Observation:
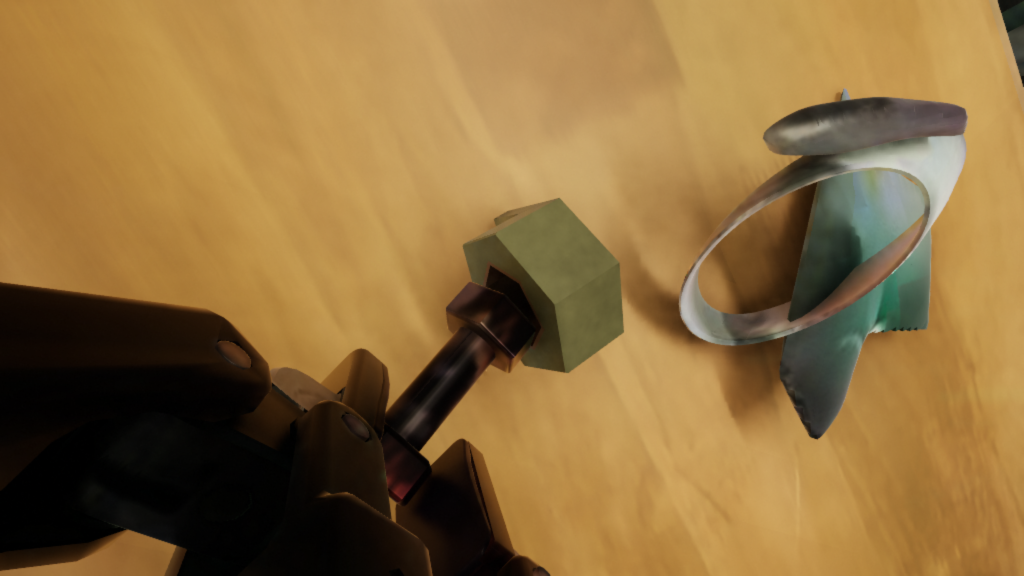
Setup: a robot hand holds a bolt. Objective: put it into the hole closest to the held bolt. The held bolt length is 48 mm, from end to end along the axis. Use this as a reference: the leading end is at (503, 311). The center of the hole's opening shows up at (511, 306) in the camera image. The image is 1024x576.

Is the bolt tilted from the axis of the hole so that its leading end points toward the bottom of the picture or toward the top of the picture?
up
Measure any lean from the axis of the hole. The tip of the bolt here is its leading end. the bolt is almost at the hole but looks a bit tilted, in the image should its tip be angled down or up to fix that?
its tip should be angled down.
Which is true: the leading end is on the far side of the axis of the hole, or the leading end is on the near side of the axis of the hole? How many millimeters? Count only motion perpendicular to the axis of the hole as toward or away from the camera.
near side, 4 mm
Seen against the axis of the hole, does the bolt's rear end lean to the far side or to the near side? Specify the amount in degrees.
near side, 0.2°
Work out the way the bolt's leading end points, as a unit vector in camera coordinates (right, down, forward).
[0.60, -0.70, 0.40]
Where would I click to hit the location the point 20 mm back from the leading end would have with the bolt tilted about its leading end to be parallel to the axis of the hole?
(435, 354)
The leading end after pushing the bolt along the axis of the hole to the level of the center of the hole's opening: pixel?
(516, 303)
